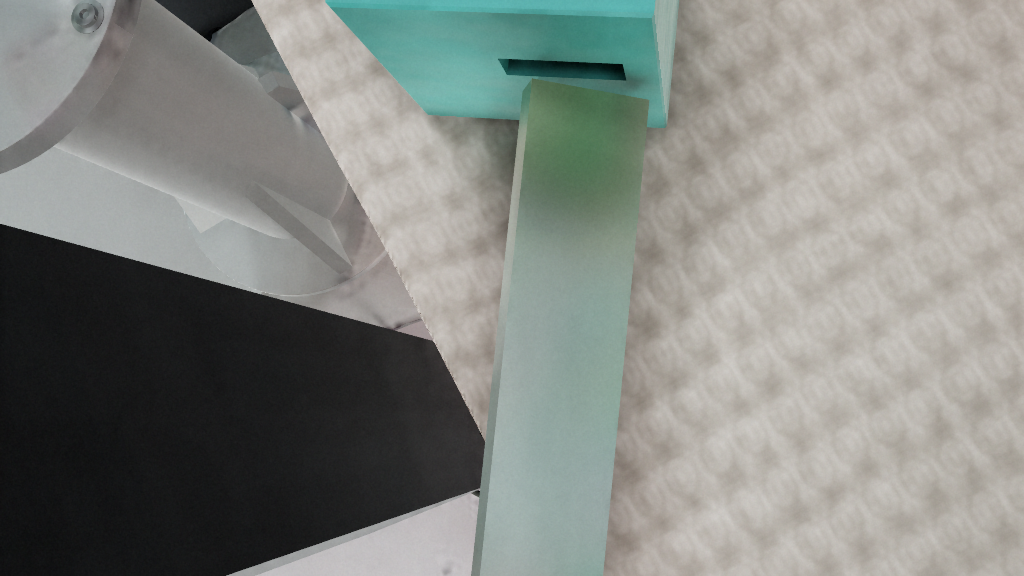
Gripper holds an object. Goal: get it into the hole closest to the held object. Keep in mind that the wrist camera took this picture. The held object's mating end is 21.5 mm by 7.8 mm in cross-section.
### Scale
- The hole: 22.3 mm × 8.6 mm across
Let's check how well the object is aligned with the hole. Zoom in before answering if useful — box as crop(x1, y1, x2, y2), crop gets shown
crop(400, 0, 890, 490)
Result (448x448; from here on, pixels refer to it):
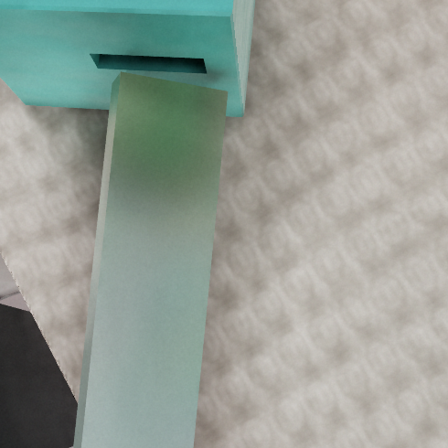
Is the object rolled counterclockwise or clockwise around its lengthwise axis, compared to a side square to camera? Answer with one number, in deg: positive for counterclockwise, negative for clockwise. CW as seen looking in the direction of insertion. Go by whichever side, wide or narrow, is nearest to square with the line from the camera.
-14
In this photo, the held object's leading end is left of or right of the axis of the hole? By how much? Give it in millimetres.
4.5 mm right
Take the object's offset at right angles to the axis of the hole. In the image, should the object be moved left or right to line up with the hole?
Left
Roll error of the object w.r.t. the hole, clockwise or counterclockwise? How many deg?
23° clockwise
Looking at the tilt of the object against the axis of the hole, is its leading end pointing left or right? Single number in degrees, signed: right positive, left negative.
0
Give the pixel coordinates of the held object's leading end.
(169, 86)
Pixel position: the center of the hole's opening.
(148, 63)
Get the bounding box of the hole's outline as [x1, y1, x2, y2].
[89, 53, 207, 73]
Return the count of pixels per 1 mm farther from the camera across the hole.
1.7
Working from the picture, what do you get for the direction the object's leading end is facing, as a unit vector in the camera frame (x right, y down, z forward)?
[0.11, -0.99, 0.10]
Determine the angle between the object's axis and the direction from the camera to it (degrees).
72
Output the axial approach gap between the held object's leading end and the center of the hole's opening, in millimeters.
4.2
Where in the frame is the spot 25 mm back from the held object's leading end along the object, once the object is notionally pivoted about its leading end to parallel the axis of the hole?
(155, 212)
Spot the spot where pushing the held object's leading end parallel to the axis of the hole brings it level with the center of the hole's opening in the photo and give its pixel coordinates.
(171, 65)
